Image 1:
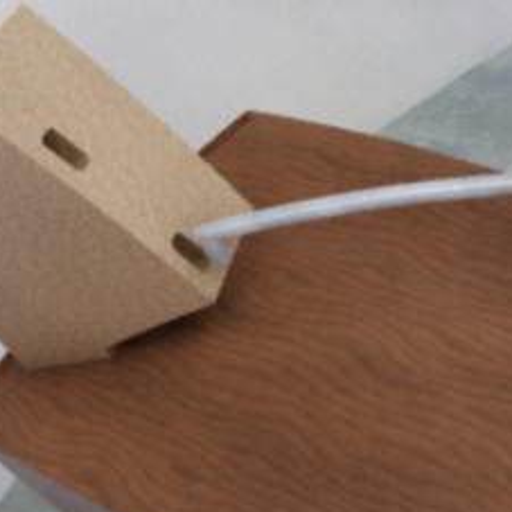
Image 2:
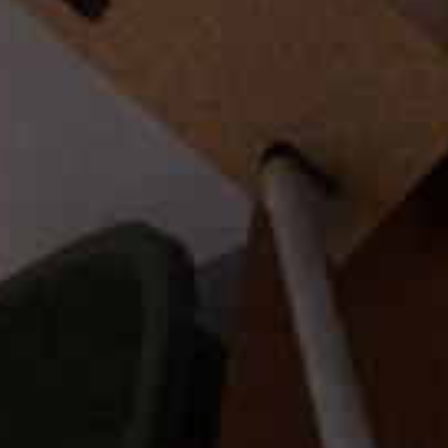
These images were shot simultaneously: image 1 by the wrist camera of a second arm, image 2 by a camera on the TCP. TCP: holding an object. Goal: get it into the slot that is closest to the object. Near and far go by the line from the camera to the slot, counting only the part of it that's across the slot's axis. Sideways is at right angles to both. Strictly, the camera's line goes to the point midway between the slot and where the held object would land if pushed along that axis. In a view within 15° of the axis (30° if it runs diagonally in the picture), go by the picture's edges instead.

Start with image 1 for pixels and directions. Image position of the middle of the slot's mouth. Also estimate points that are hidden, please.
[191, 252]
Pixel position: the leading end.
[204, 247]
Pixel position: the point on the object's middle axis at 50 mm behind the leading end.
[364, 214]
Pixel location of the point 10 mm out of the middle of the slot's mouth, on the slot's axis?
[215, 242]
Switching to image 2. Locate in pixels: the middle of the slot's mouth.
[303, 177]
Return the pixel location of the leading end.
[299, 189]
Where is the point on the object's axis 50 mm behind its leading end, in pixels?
[341, 342]
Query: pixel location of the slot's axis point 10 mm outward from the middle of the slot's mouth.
[297, 199]
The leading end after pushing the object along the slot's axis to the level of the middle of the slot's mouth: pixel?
[303, 177]
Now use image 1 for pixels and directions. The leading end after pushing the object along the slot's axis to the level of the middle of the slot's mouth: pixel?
[191, 252]
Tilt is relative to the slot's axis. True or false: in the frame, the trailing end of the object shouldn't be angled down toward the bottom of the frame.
True
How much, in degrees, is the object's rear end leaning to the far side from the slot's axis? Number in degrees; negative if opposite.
+11
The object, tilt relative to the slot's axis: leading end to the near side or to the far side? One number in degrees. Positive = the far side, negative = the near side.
-11
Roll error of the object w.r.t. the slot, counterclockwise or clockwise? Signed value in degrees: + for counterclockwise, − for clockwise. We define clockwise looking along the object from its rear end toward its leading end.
-5
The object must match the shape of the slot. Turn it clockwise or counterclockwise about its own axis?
Counterclockwise
